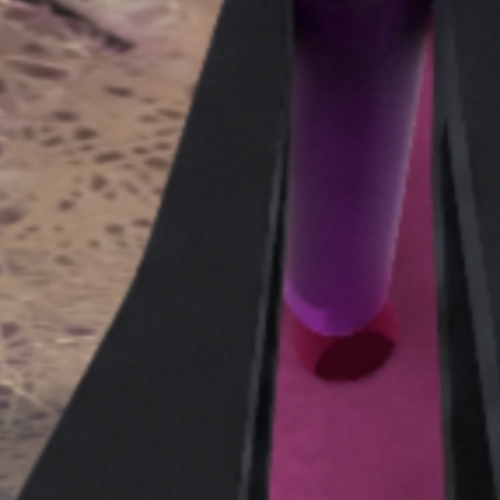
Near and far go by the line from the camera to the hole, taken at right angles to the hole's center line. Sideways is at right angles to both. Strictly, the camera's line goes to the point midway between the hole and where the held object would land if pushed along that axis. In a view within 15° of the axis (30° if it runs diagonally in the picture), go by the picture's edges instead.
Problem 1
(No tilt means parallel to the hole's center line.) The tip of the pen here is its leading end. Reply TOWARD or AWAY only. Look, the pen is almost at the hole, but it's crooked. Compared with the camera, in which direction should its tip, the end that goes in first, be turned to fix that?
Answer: TOWARD

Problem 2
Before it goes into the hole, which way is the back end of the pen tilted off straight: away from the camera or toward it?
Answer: The back end is tilted 4° toward the camera.

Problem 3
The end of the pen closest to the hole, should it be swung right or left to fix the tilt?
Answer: It should be swung right.

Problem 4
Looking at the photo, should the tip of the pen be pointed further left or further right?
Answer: It should be pointed further right.
